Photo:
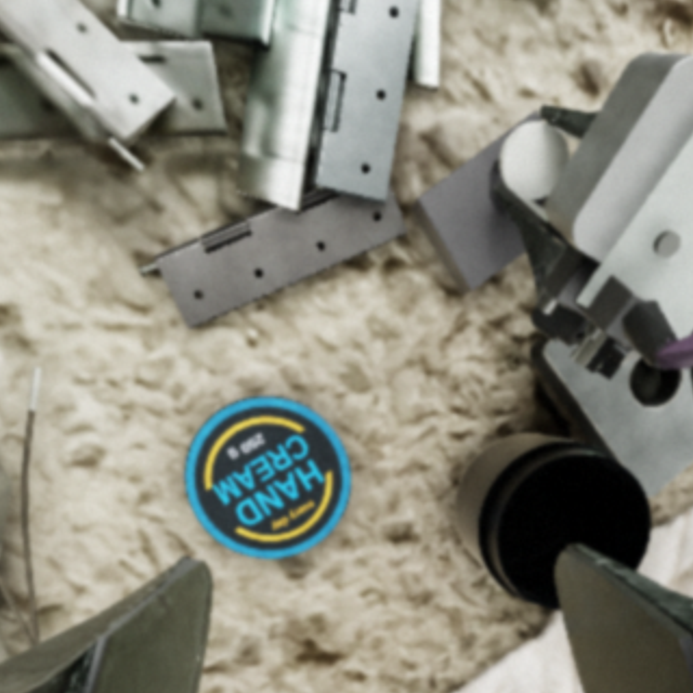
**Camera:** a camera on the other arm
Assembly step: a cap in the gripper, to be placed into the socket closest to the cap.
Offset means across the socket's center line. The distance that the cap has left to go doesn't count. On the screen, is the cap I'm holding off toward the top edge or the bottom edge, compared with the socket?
top
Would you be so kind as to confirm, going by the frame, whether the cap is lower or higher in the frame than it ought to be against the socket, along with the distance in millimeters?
Higher, 7.3 mm
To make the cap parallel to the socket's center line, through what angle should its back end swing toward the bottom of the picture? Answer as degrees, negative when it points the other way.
-22.1
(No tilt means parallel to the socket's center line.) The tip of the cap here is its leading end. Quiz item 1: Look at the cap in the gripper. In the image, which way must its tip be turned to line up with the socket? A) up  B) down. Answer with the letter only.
B
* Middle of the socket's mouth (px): (520, 184)
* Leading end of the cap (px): (531, 159)
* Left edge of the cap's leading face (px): (499, 157)
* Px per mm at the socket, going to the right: 2.0
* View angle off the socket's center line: 24.1°
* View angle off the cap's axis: 9.5°
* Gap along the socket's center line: 12.4 mm
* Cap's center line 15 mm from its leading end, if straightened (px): (543, 148)
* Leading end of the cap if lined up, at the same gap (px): (529, 176)
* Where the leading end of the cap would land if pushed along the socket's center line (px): (522, 168)
